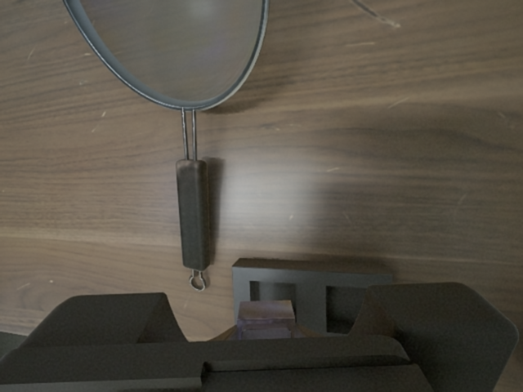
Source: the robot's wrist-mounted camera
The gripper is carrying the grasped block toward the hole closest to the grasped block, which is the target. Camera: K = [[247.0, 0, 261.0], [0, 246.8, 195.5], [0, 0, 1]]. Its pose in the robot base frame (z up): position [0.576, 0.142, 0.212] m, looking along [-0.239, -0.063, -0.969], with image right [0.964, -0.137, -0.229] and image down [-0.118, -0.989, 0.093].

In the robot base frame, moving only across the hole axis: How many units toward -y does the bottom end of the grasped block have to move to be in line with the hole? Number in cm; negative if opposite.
-0.03
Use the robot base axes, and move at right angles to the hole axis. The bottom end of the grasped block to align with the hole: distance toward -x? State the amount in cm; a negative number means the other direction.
-0.01
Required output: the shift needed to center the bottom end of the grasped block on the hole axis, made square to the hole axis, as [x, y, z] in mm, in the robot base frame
[0.1, 0.3, 0.0]
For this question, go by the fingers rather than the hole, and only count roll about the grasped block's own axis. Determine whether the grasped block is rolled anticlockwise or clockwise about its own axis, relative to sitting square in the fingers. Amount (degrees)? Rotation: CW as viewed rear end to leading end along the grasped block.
1 degree clockwise
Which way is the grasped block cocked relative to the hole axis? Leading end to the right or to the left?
Left
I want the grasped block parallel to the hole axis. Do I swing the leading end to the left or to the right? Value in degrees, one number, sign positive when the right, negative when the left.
13
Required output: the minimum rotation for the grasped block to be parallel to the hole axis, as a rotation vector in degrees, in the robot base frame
[-2, -14, 0]
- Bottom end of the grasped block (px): (265, 324)
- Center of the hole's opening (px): (272, 304)
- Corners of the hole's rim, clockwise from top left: (249, 280), (295, 283), (296, 329), (251, 324)
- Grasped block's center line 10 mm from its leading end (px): (266, 335)
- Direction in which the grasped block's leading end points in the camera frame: [-0.01, -0.10, 1.00]
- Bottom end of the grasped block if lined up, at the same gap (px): (265, 324)
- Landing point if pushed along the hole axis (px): (272, 304)
